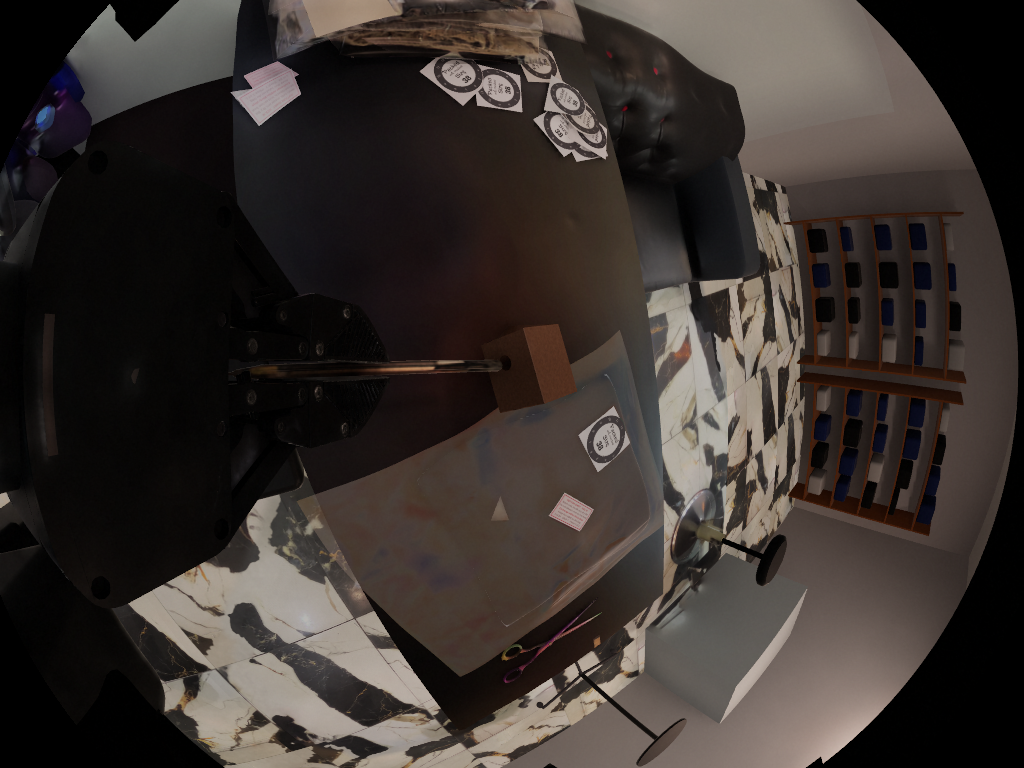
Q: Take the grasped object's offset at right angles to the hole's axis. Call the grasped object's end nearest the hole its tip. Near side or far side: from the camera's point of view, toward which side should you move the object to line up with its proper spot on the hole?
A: Far side
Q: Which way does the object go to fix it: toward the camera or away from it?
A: Away from the camera, 2.5 mm.
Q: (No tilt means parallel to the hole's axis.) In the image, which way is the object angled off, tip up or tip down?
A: Tip down
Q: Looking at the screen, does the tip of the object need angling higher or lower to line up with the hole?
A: Higher
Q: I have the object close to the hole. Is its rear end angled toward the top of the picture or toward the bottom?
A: Top
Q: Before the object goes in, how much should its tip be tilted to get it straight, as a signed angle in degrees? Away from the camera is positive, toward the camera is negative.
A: +7.4°
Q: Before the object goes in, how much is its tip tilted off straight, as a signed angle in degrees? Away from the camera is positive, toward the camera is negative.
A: -7.4°
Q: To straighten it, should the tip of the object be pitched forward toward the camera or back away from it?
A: The tip should be pitched back away from the camera.
